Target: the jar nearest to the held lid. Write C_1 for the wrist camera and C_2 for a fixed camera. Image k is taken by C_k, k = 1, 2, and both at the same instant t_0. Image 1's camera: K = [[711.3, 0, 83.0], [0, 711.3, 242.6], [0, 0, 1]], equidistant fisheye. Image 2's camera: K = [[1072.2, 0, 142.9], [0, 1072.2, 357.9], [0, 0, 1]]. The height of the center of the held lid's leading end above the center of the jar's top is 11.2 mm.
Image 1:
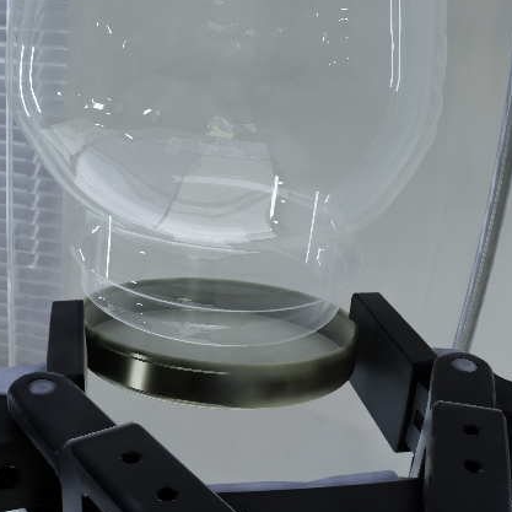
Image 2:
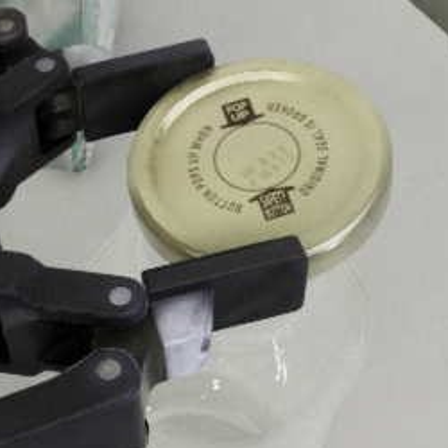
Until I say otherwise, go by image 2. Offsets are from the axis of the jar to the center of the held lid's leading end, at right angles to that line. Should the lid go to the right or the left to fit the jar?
It should go to the left.

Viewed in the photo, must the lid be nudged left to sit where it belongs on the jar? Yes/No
Yes

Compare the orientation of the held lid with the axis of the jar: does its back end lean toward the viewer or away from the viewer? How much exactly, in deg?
4.5° toward

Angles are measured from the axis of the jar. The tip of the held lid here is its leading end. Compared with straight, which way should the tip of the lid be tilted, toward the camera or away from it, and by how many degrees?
Toward the camera, 4.5°

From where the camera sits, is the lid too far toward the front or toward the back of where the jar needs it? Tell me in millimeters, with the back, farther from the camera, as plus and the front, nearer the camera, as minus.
+6.7 mm

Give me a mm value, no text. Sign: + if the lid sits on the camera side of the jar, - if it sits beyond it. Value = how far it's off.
-6.7

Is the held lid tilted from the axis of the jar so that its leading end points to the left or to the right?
Right

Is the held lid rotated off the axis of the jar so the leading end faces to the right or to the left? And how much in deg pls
9.8° right
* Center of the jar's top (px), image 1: [210, 281]
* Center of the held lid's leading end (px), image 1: [218, 313]
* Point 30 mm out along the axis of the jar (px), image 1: [195, 394]
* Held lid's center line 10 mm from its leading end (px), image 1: [215, 353]
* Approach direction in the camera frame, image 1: [0.03, -0.92, -0.39]
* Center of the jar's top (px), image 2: [236, 224]
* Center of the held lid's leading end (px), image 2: [259, 179]
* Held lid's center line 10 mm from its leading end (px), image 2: [256, 155]
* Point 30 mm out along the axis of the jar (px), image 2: [249, 146]
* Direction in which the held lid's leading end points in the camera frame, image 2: [0.16, 0.47, 0.87]
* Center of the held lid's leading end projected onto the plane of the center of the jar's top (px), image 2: [254, 207]
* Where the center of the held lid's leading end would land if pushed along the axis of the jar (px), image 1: [224, 269]

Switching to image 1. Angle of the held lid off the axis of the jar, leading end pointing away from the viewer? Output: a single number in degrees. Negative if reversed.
+10.5

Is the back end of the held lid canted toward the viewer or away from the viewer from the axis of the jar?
Toward
